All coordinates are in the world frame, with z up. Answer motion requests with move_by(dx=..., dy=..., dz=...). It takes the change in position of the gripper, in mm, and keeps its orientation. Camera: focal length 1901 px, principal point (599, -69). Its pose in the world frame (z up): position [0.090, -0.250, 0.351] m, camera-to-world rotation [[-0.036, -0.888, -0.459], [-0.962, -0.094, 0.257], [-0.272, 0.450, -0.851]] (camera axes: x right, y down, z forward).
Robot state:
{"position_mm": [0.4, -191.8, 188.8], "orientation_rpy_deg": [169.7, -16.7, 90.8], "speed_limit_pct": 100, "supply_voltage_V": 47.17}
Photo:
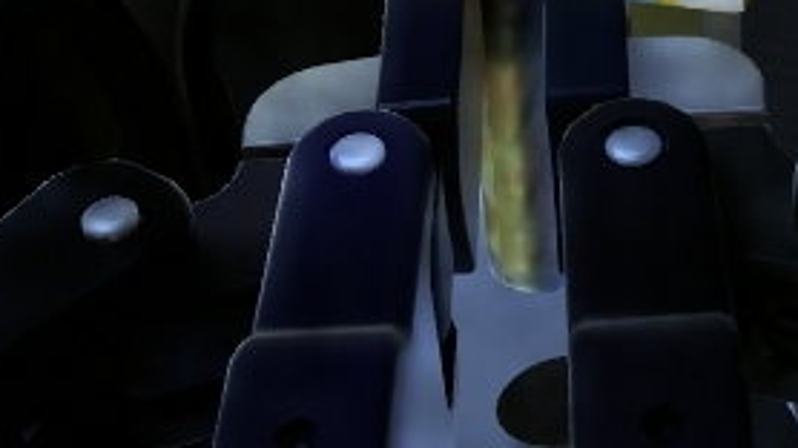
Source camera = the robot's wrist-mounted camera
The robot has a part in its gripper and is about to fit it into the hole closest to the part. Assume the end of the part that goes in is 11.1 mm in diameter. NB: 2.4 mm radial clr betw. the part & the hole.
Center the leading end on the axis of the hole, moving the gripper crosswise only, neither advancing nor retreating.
move_by(dx=0.1, dy=-0.7, dz=2.7)
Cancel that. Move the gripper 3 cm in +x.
move_by(dx=30.0, dy=0.0, dz=0.0)
